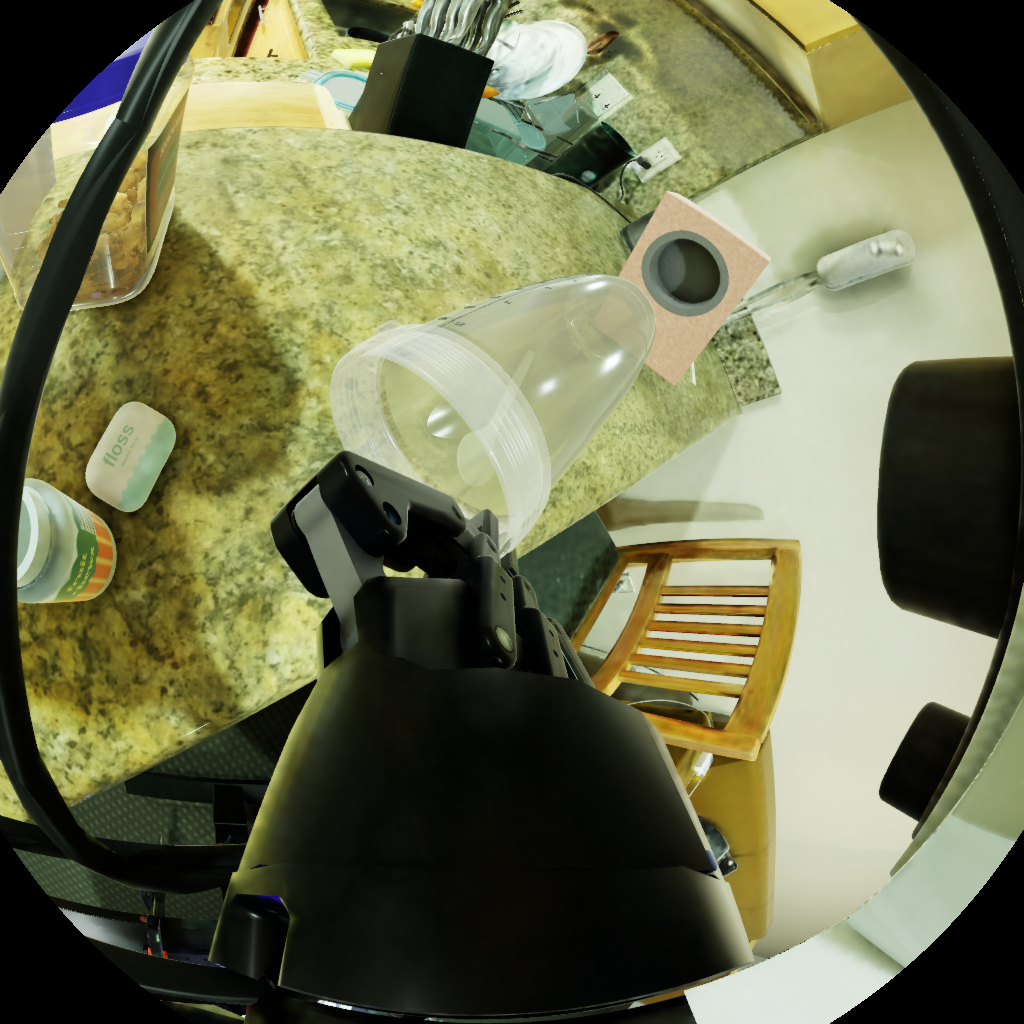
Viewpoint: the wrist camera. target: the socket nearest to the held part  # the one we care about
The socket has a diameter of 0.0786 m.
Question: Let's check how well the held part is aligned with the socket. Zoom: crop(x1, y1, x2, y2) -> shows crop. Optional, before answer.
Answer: crop(340, 150, 850, 660)
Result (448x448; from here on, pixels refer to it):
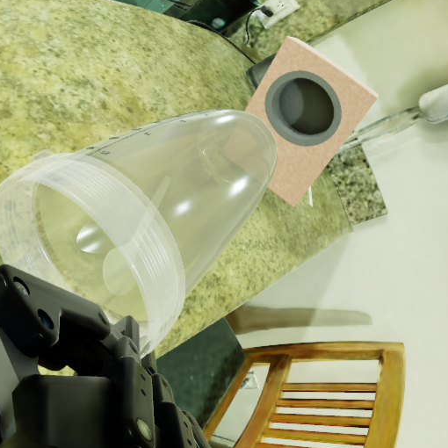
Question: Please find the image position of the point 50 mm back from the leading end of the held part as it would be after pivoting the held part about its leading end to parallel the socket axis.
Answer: (212, 166)
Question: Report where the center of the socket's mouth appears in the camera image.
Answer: (302, 108)
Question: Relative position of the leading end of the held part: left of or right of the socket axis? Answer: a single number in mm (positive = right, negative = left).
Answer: -6.0
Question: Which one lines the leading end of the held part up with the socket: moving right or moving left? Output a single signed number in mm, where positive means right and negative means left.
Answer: 6.0
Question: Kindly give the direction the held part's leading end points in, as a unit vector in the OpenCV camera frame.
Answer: [0.58, -0.61, 0.54]
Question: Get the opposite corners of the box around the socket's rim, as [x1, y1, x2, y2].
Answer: [271, 78, 333, 139]
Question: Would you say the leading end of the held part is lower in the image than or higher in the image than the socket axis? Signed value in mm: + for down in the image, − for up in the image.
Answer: 8.2
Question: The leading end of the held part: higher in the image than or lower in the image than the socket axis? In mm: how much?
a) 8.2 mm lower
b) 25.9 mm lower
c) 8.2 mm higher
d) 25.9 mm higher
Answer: a
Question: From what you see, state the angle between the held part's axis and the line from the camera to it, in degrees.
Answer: 29°
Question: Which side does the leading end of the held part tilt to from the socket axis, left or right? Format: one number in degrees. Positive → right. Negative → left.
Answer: 1
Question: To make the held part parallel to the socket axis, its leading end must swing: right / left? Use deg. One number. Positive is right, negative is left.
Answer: -1
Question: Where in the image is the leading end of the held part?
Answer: (239, 148)
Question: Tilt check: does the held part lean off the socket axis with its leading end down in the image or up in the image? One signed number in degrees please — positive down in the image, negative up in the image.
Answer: -2
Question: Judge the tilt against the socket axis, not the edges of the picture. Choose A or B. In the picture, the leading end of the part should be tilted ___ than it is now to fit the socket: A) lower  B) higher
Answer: A
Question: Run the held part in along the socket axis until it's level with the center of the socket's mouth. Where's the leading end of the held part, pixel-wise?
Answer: (296, 113)
